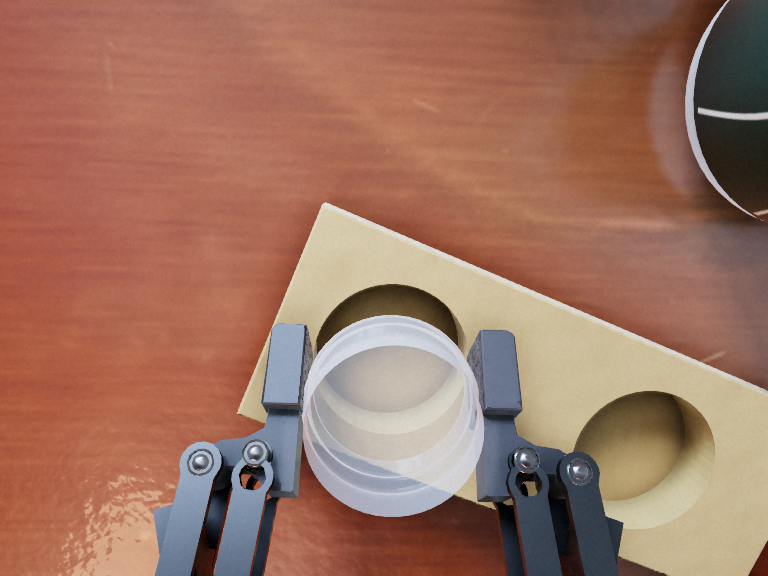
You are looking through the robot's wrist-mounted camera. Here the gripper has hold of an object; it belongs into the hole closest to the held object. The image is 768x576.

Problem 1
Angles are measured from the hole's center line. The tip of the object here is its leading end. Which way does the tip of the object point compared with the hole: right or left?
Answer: Right
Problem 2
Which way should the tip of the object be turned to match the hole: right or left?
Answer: Left
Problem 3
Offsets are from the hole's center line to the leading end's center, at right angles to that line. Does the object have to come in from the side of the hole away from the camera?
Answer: Yes
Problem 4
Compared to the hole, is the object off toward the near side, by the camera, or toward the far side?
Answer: Toward the far side, 3.1 mm.
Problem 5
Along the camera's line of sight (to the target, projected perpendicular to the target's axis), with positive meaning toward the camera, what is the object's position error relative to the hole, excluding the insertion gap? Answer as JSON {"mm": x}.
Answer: {"mm": -3.1}
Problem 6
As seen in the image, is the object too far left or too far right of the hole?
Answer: Too far left
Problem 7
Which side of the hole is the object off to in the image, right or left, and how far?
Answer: Left, 2.0 mm
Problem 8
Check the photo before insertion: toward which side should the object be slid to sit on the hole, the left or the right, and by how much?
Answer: The right, 2.0 mm
